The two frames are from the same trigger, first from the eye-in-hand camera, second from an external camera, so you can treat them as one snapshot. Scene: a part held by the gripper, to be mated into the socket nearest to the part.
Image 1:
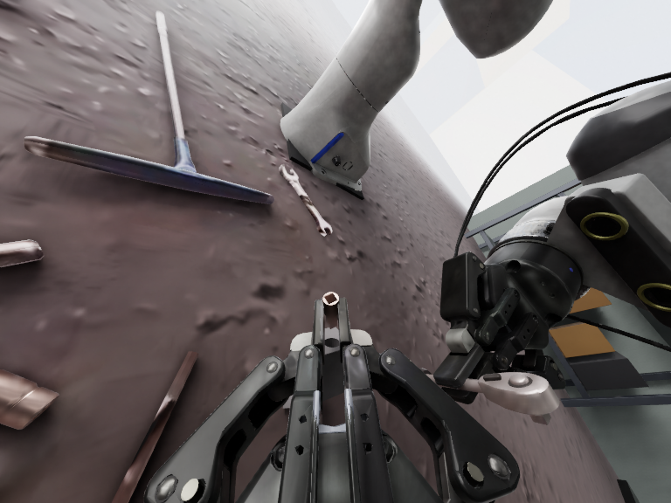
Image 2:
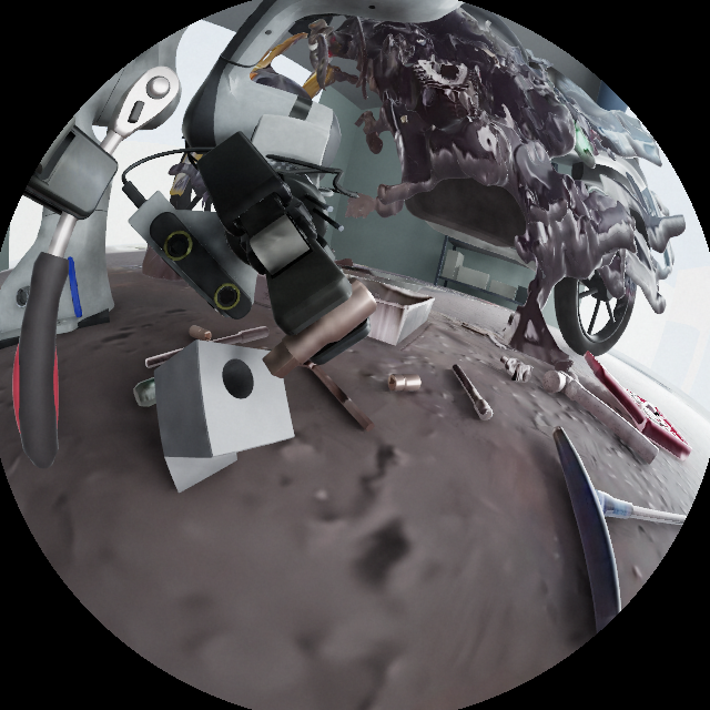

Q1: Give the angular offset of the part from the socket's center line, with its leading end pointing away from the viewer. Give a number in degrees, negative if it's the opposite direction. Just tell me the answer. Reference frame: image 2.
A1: -25.8

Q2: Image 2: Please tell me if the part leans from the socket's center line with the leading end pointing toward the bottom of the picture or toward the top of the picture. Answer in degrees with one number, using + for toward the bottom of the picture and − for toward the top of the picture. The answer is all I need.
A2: 20.0

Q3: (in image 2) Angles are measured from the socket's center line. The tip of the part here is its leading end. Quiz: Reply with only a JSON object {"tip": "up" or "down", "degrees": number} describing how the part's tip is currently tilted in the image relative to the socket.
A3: {"tip": "down", "degrees": 20.0}

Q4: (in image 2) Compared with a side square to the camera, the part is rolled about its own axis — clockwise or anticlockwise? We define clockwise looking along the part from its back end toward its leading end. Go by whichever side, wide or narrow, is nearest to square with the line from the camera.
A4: Clockwise
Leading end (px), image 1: (332, 324)
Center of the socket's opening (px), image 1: (331, 342)
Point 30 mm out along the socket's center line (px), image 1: (333, 307)
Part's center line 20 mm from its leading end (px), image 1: (331, 310)
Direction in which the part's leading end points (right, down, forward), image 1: [0.01, 0.76, 0.65]
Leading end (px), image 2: (271, 369)
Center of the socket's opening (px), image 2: (238, 378)
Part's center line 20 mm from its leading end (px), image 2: (325, 323)
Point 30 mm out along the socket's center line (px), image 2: (313, 351)
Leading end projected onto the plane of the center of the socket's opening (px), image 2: (239, 381)
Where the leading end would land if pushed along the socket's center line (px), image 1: (331, 342)

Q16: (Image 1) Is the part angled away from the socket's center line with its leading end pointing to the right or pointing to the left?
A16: Right
